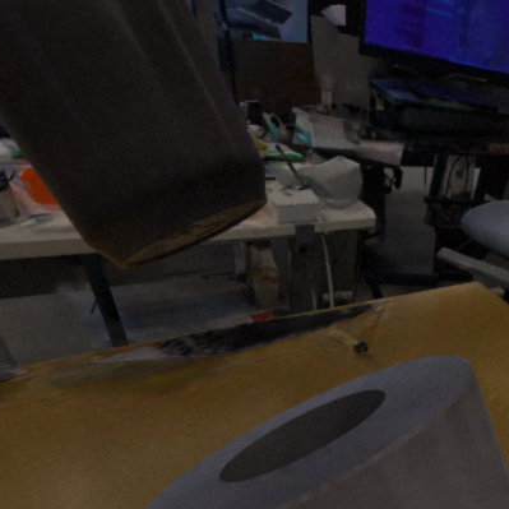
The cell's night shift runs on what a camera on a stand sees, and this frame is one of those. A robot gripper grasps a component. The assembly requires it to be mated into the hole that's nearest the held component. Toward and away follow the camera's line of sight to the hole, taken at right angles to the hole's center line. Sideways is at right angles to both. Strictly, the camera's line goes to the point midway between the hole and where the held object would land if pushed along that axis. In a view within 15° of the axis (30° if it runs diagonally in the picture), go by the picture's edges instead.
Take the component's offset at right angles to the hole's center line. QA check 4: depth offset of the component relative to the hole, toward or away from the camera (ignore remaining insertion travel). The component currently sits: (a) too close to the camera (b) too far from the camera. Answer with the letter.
b

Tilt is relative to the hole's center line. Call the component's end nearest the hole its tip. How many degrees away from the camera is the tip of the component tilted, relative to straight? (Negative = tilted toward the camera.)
5°

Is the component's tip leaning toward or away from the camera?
It's leaning away from the camera.
